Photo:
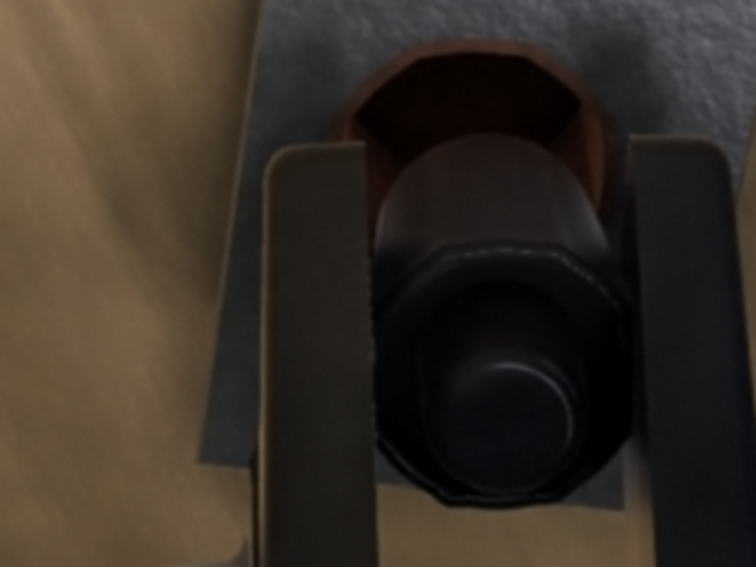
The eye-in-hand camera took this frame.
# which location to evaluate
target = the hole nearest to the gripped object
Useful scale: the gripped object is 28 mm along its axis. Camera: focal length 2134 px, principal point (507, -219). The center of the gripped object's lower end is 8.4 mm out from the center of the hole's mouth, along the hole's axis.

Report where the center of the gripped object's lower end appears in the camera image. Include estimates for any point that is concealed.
(485, 235)

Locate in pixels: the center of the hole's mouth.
(472, 171)

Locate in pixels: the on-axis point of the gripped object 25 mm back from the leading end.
(504, 398)

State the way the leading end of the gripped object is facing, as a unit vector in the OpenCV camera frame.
[-0.06, -0.19, 0.98]

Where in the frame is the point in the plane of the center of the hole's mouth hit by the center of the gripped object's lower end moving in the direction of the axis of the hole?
(481, 176)

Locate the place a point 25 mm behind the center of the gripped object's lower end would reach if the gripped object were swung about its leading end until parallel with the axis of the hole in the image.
(500, 451)

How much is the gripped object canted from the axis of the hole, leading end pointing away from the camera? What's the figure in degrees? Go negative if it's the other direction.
8

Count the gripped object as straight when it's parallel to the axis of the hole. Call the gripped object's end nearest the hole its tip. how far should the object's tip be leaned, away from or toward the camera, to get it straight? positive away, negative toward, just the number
-8°

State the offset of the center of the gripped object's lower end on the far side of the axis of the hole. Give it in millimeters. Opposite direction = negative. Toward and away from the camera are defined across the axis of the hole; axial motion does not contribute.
0.5

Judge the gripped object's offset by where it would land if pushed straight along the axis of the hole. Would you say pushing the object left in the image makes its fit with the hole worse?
No

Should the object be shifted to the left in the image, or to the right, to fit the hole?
It should be shifted to the left.

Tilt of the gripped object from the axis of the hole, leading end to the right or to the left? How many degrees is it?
Left, 1°
